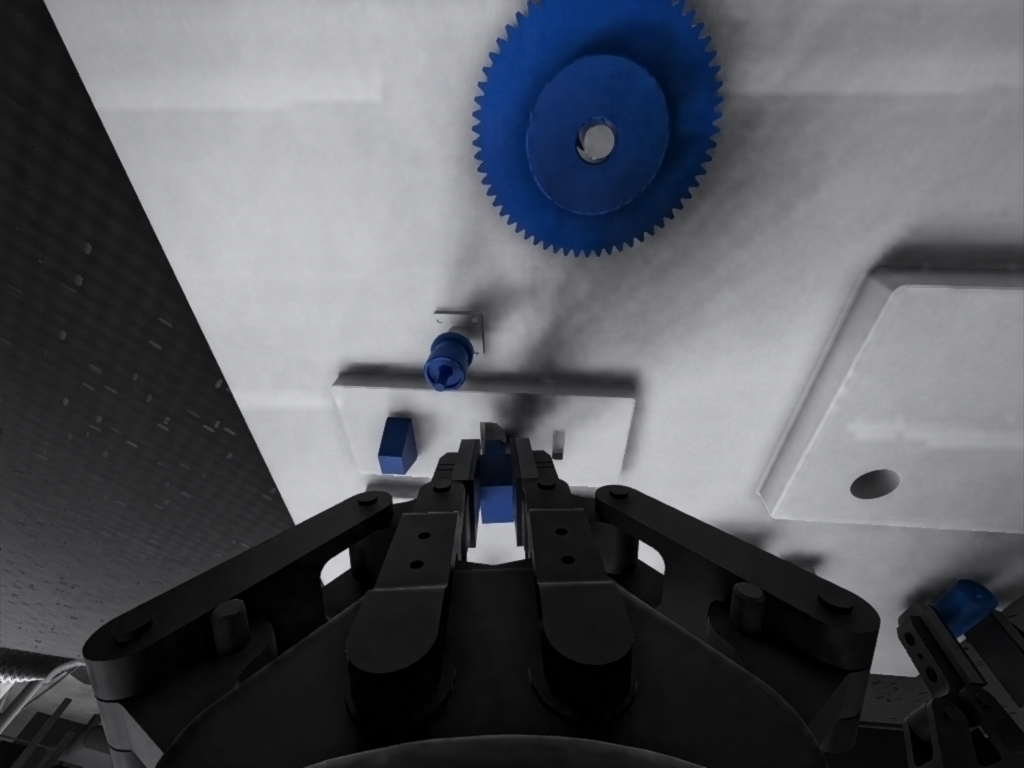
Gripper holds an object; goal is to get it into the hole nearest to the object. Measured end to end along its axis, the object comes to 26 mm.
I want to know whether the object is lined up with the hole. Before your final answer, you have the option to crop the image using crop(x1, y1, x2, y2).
crop(430, 400, 580, 550)
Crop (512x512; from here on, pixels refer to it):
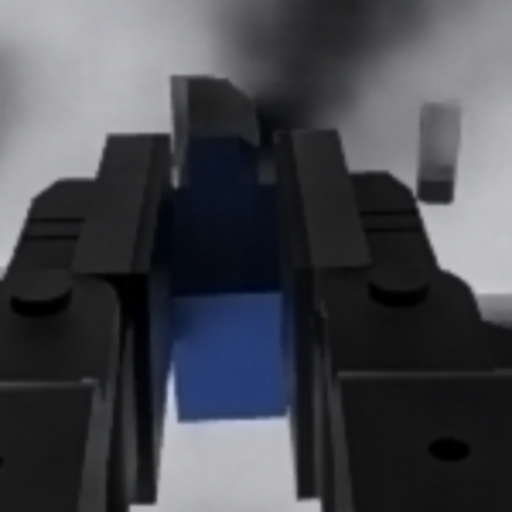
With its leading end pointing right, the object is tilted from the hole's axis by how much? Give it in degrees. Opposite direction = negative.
-6.8
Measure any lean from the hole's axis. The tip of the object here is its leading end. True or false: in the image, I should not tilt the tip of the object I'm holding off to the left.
True
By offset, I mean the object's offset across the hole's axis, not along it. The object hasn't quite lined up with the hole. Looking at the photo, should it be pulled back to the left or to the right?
It should be pulled back to the left.
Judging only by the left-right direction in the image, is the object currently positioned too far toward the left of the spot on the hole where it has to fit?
No
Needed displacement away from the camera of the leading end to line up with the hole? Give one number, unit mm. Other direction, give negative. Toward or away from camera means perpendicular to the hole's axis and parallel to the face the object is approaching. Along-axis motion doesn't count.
-5.2
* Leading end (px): (226, 185)
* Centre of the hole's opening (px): (213, 138)
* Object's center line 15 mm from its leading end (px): (227, 281)
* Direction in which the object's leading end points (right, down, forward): [-0.04, -0.59, 0.81]
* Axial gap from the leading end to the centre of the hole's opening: 2.4 mm
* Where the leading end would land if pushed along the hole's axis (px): (228, 171)
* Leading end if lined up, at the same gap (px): (211, 152)
